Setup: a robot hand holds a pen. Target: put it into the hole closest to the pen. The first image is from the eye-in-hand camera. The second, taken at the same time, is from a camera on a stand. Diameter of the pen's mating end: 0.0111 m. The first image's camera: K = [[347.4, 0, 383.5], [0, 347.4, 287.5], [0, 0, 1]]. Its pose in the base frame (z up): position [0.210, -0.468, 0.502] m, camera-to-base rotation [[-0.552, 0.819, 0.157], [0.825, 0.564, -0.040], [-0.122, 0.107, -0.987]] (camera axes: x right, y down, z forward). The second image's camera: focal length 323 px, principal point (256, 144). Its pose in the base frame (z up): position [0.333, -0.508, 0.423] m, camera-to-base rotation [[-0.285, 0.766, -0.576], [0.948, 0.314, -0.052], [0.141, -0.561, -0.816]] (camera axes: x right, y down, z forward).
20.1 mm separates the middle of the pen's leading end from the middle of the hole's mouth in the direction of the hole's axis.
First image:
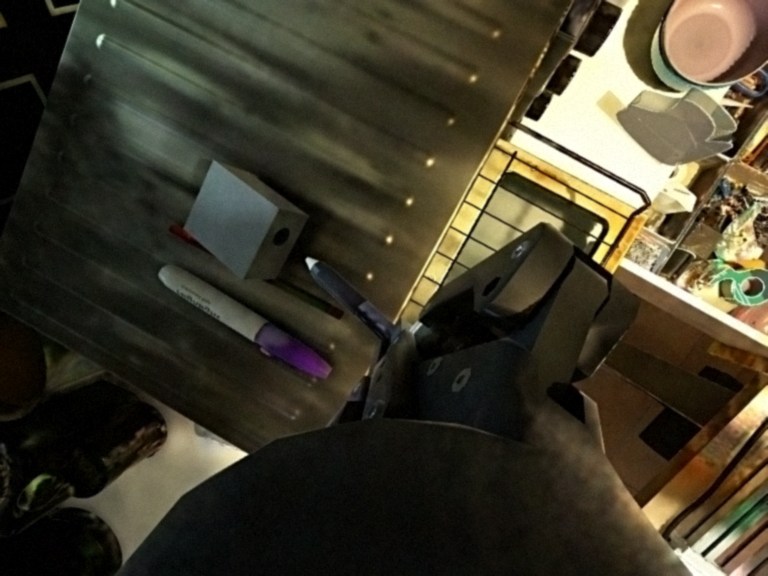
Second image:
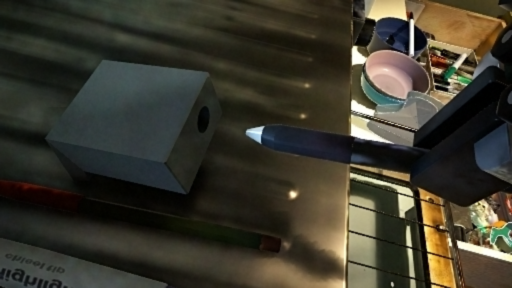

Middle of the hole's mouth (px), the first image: (281, 236)
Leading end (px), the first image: (307, 258)
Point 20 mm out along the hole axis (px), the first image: (306, 256)
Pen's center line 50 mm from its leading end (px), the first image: (369, 316)
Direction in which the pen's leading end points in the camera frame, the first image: [-0.72, -0.61, 0.33]
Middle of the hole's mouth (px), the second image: (203, 119)
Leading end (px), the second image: (246, 132)
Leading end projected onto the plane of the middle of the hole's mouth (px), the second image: (203, 125)
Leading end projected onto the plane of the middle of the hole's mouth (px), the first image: (282, 239)
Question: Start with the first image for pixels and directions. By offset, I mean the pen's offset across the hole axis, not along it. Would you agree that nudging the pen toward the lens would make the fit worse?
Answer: No
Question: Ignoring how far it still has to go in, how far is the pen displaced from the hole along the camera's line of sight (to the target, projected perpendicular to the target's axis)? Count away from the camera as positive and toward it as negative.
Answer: +2.2 mm
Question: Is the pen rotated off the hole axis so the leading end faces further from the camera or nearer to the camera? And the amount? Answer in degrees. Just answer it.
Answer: Further, 2 degrees
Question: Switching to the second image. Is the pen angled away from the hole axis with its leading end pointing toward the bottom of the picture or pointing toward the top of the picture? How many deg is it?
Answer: 0 degrees
